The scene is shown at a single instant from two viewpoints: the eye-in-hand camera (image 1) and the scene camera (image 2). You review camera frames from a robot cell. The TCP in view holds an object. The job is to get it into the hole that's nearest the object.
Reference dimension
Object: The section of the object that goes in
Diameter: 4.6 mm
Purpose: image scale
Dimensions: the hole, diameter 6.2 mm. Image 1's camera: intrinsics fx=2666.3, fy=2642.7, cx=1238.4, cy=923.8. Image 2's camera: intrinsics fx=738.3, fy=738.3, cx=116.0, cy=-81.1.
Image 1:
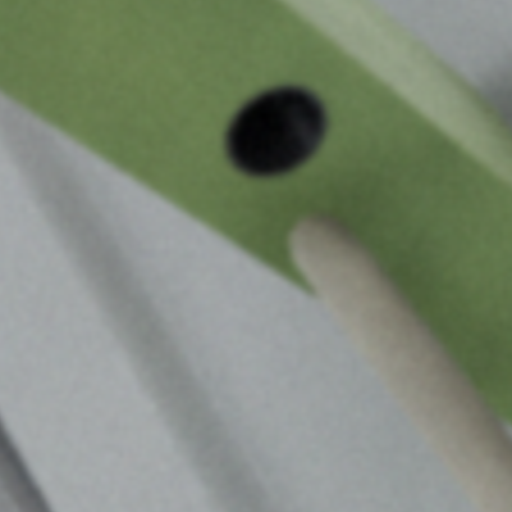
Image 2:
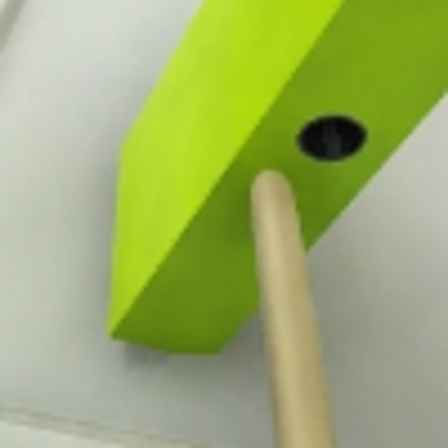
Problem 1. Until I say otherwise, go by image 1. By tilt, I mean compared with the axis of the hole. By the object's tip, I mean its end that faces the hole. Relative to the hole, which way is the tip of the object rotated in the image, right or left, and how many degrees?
Right, 2 degrees

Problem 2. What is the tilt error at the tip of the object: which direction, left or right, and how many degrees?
Right, 2°

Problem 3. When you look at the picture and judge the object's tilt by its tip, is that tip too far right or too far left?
The tip is too far right.

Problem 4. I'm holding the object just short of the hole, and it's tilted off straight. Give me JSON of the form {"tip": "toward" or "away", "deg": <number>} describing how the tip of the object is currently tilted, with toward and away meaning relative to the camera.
{"tip": "away", "deg": 2}

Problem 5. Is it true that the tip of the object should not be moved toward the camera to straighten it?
No

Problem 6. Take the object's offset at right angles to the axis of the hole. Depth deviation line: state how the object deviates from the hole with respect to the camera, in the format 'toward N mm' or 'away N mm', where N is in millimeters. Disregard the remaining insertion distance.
away 8 mm

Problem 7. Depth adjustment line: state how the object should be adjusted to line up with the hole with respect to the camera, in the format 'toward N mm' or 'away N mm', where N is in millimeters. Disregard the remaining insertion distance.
toward 8 mm

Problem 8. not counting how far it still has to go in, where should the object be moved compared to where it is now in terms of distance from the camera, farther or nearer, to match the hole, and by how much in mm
nearer, 8 mm
